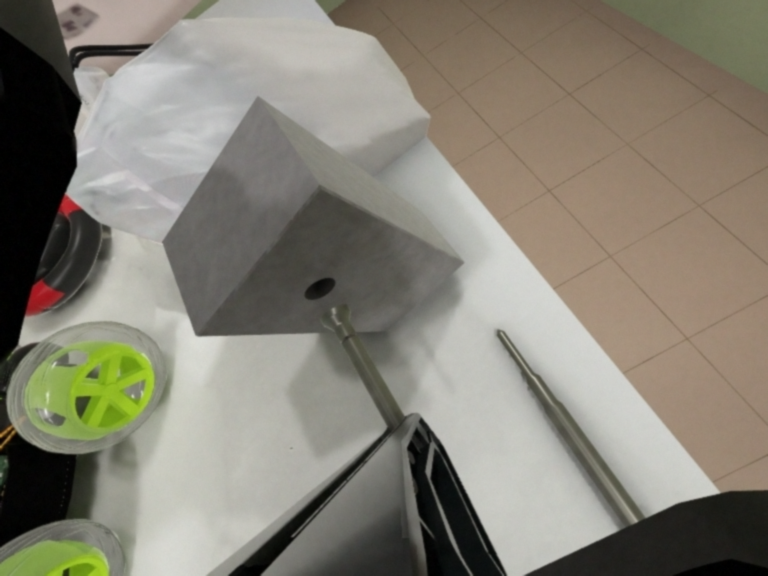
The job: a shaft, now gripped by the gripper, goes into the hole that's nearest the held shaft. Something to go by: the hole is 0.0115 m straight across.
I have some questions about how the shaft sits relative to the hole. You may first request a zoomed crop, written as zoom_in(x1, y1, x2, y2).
zoom_in(250, 220, 440, 410)
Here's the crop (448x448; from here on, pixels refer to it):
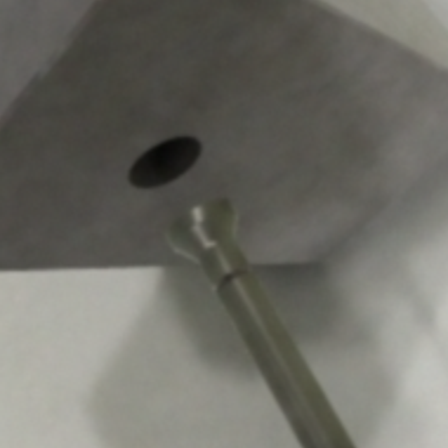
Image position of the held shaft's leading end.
[197, 216]
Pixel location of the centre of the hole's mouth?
[165, 163]
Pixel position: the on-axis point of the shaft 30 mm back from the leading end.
[307, 409]
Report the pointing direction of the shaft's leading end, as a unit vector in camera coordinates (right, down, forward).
[-0.52, -0.81, 0.28]
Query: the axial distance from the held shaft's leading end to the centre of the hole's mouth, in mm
9.7 mm
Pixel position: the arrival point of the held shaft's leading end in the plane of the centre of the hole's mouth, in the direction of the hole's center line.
[166, 163]
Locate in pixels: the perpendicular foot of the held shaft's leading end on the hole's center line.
[196, 215]
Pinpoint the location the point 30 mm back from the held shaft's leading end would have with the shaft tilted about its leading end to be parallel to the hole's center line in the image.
[307, 405]
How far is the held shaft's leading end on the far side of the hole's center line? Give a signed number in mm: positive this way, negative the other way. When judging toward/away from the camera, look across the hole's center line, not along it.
0.1
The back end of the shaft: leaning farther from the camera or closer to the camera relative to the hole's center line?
Farther
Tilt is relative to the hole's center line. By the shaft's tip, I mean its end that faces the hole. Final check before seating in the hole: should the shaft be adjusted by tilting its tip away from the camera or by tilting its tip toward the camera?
It should be adjusted by tilting its tip 7° away from the camera.
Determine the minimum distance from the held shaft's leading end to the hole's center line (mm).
0.1 mm
